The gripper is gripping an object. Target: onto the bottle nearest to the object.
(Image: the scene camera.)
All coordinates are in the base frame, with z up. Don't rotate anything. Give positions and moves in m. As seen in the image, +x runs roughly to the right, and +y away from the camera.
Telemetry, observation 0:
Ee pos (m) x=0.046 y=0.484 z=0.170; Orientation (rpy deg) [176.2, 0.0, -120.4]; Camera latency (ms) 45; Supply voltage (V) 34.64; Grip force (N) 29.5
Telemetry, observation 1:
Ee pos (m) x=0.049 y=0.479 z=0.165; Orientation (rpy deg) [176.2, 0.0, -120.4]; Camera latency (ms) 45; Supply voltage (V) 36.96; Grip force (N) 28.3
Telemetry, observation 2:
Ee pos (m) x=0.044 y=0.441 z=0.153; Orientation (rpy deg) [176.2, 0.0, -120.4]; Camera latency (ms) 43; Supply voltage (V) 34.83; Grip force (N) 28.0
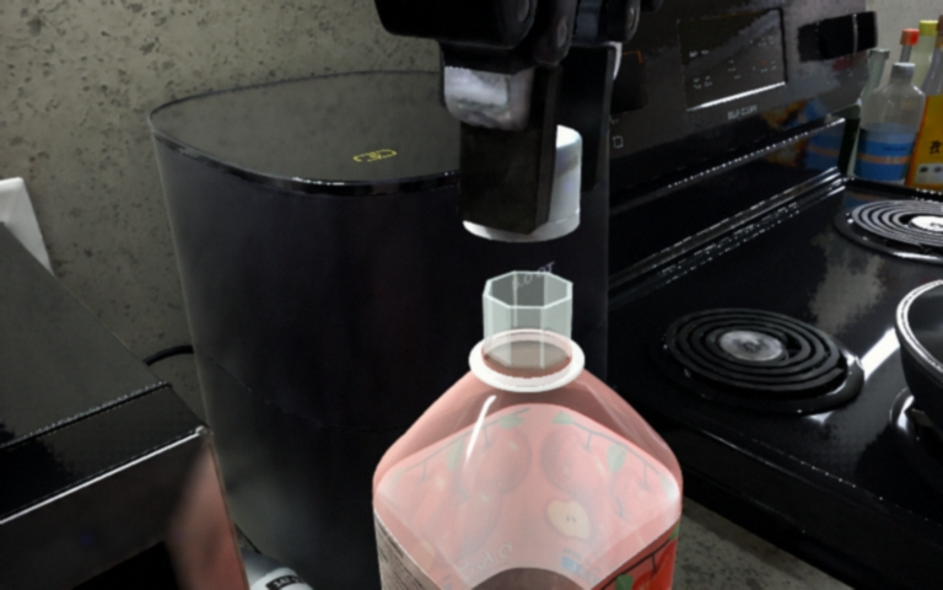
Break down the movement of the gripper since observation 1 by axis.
x=-0.005 y=-0.038 z=-0.012
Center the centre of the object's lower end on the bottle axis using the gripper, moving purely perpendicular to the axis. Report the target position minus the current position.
x=0.002 y=-0.005 z=0.000
